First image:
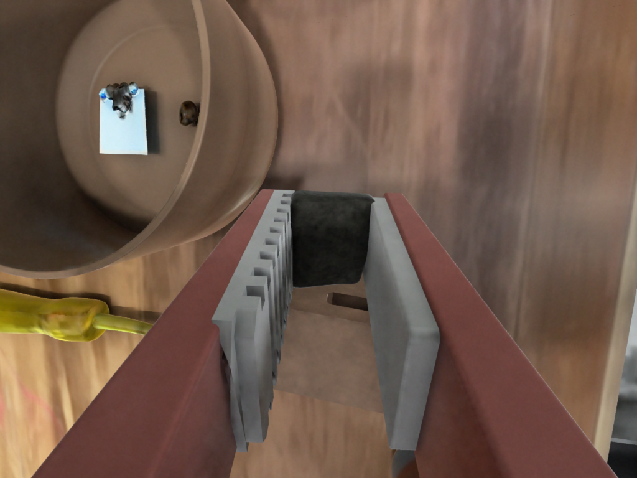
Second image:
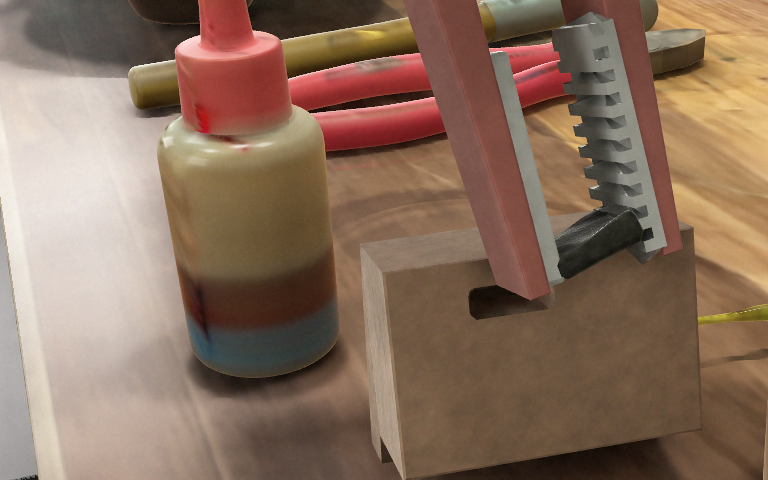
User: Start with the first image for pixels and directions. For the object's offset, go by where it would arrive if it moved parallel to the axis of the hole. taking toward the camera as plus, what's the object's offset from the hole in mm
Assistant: +12.1 mm
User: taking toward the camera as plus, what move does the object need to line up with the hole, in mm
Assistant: -12.1 mm
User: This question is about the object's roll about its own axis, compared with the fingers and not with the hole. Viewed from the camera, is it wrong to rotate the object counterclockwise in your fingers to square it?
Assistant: Yes
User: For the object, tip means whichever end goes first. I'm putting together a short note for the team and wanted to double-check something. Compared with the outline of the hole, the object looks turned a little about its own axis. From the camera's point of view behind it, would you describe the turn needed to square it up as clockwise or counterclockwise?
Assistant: Clockwise
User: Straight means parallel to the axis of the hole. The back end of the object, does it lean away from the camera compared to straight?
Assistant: No
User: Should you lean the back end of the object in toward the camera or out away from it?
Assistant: away
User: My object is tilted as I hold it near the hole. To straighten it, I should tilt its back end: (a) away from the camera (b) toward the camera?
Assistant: a
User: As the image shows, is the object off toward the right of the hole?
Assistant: No
